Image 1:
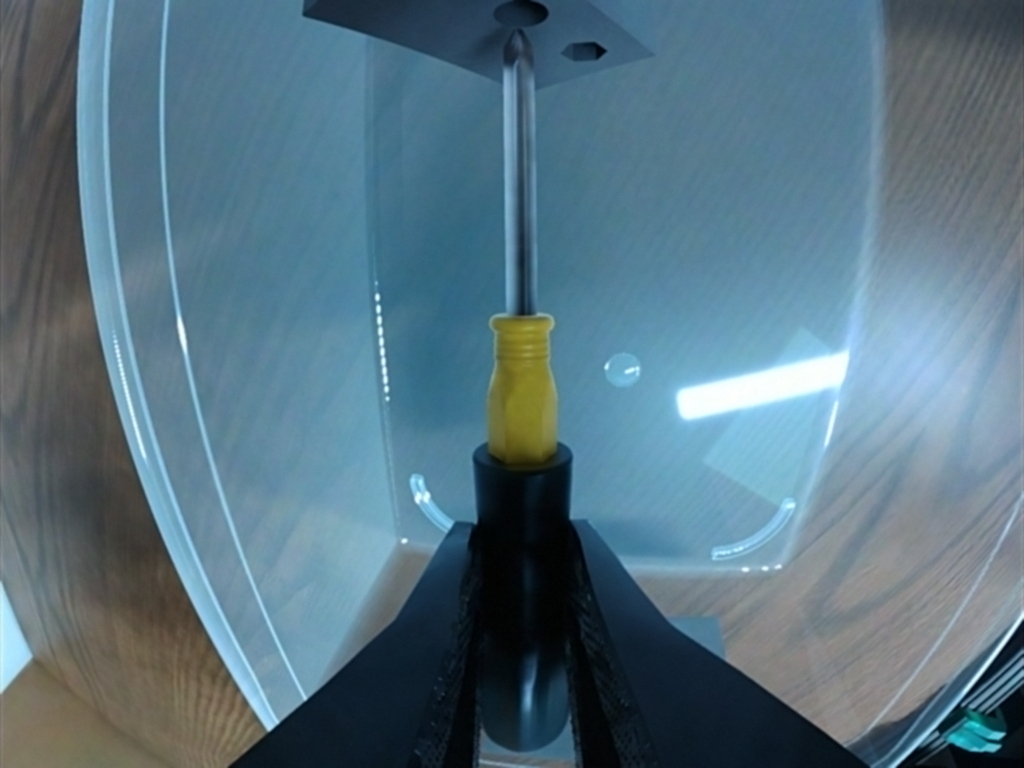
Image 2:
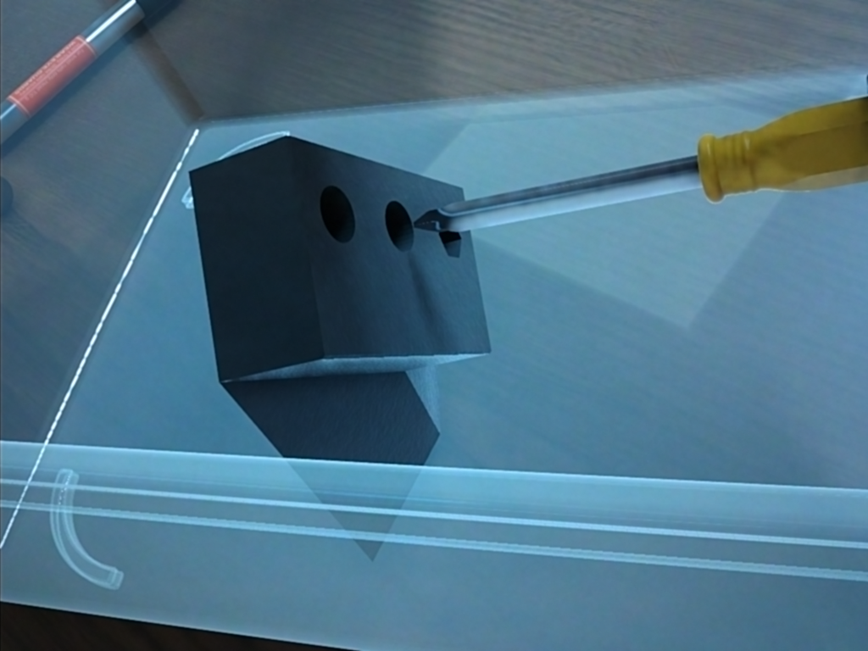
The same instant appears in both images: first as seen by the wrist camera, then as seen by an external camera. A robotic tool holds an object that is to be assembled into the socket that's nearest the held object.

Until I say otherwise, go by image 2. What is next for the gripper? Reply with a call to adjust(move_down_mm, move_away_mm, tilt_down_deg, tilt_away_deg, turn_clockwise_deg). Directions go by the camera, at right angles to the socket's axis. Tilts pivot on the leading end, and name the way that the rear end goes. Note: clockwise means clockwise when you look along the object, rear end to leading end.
adjust(-0.5, 0.3, -5, -2, 0)
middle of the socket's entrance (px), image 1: (520, 14)
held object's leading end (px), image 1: (518, 28)
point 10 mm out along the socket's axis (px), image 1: (522, 63)
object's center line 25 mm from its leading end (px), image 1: (520, 169)
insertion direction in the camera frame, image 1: [-0.03, -0.99, -0.14]
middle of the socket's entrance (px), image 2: (399, 226)
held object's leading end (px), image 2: (414, 225)
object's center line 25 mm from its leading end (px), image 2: (554, 198)
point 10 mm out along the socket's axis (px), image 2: (450, 211)
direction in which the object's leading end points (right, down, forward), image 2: [-0.90, 0.13, 0.42]
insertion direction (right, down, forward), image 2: [-0.86, 0.20, 0.47]
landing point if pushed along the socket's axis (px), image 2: (399, 229)
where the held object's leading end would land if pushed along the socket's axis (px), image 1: (517, 14)
